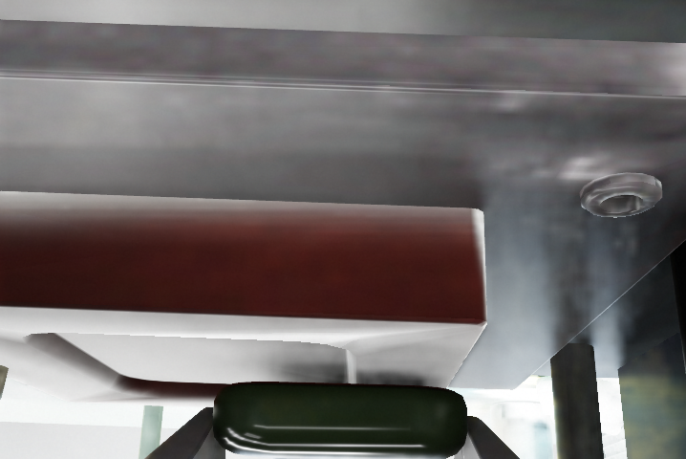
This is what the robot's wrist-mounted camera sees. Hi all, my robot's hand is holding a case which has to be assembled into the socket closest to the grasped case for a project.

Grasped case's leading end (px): (343, 396)
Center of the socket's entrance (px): (214, 375)
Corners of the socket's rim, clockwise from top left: (0, 330), (354, 343), (357, 405), (122, 396)
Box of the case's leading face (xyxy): [206, 378, 473, 409]
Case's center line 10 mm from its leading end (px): (341, 457)
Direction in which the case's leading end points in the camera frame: [0.03, -0.95, 0.32]
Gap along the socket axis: 2.1 mm
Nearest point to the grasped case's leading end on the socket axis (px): (213, 387)
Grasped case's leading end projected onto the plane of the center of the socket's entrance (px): (344, 384)
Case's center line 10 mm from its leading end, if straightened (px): (340, 457)
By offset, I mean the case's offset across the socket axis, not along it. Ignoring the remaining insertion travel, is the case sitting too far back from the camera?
Yes.
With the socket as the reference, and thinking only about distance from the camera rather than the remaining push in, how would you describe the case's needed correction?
Closer to the camera
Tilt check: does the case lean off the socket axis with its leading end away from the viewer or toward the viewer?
Toward
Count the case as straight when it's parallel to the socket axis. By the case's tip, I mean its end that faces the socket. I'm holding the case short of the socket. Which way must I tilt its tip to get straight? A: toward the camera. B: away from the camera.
B
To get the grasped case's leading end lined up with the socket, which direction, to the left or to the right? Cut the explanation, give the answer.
Left
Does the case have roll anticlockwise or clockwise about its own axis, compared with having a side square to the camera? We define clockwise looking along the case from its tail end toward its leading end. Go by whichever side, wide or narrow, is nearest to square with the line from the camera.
Anticlockwise
